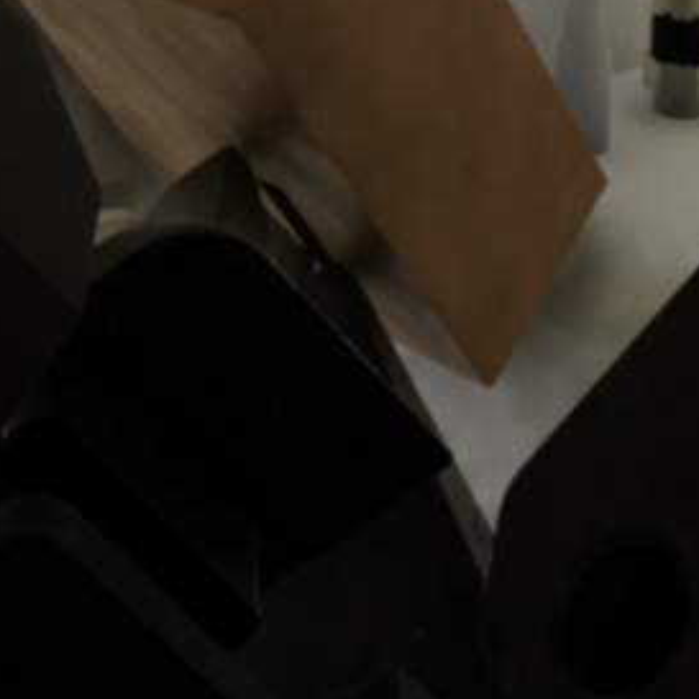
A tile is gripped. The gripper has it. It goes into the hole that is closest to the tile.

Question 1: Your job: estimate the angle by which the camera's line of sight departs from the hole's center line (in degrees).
75°
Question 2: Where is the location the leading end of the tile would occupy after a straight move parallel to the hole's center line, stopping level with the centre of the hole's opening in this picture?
[271, 203]
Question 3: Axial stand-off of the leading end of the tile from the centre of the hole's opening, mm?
1 mm
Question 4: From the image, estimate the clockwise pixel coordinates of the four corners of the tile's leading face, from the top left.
[211, 159], [227, 164], [321, 264], [303, 257]
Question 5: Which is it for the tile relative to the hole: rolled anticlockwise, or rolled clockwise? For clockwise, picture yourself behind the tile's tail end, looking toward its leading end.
anticlockwise
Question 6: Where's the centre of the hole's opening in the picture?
[302, 229]
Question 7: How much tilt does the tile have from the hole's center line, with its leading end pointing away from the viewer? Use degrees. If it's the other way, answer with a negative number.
-3
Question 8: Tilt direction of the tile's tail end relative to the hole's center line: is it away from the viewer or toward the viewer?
away
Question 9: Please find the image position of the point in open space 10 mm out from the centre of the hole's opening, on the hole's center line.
[256, 296]
